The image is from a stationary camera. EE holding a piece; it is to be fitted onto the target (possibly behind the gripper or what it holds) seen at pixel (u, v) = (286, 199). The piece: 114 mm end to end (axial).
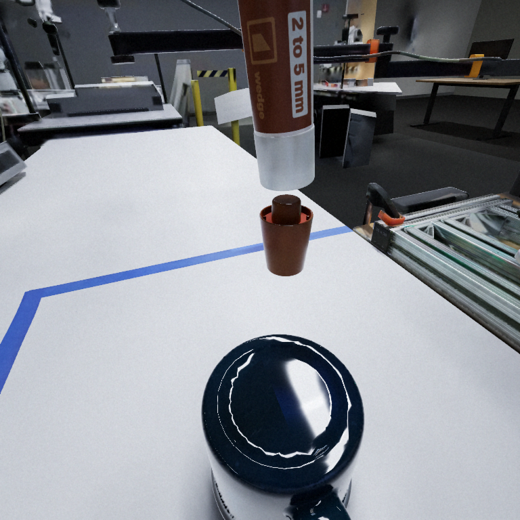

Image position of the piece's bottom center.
[287, 179]
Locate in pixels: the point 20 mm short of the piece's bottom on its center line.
[282, 112]
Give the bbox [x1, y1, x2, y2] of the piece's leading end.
[260, 168, 314, 191]
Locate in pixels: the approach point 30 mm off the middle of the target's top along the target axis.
[288, 98]
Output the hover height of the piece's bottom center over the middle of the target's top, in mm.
7
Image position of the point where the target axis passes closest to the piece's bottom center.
[286, 178]
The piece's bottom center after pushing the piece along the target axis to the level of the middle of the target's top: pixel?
[286, 199]
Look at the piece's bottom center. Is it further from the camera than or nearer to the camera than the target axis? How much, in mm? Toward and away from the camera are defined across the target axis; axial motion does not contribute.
0 mm
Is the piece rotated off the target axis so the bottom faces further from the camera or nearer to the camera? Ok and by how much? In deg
5° further
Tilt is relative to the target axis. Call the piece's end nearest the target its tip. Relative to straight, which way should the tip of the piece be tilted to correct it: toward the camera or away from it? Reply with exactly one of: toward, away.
toward
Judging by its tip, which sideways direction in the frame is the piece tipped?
Right
